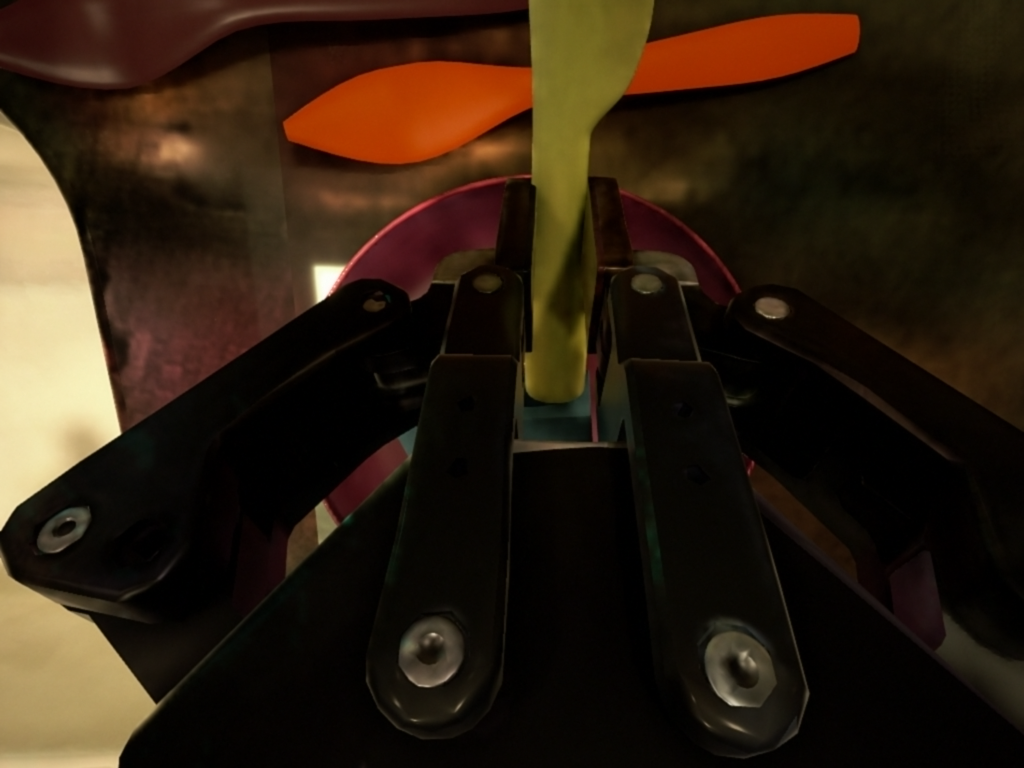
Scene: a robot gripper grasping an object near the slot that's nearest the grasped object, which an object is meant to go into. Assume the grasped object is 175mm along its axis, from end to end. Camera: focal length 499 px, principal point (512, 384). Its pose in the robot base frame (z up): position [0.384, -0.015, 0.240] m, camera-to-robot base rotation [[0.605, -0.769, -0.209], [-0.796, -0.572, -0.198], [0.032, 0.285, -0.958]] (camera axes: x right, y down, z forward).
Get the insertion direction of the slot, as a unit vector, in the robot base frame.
[-0.57, -0.64, -0.52]
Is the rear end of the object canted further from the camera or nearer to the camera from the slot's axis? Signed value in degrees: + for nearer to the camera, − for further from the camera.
+4
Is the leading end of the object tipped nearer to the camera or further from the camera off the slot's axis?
Further
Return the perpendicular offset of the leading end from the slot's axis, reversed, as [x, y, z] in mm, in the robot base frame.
[-3.2, 5.5, -3.3]
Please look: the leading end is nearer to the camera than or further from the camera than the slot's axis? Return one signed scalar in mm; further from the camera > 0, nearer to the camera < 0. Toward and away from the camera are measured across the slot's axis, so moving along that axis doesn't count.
-3.6
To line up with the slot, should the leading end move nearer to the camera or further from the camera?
Further
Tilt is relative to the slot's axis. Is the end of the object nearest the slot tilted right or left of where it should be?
left
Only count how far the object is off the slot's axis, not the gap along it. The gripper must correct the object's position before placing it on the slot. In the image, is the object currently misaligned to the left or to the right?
To the right
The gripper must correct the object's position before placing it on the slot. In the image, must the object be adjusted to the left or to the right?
To the left
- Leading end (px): (554, 399)
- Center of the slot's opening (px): (536, 396)
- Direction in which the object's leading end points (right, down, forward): [0.05, 0.61, 0.79]
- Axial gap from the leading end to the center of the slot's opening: 0.7 mm
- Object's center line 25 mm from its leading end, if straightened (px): (547, 350)
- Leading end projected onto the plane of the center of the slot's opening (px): (554, 401)
